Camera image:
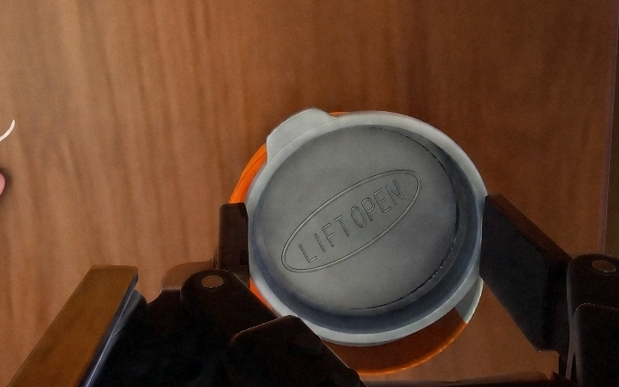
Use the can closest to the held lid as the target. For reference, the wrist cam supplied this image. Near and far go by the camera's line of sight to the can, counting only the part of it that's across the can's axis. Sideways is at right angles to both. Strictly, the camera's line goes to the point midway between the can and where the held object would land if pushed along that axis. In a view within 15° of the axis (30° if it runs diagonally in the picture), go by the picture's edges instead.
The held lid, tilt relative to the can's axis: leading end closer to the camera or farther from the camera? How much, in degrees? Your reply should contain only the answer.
farther, 1°
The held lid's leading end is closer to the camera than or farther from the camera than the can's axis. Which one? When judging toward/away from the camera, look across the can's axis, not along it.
closer
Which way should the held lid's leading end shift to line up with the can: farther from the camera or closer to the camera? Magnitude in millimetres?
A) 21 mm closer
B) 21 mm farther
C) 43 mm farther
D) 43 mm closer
B
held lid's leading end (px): (358, 219)
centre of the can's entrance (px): (375, 280)
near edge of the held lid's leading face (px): (313, 125)
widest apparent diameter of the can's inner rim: 214 px
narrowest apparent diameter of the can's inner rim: 188 px
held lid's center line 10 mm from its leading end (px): (366, 235)
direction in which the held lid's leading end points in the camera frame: [-0.02, -0.23, 0.97]
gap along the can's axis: 2 mm
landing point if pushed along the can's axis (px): (357, 216)
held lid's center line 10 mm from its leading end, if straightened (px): (367, 235)
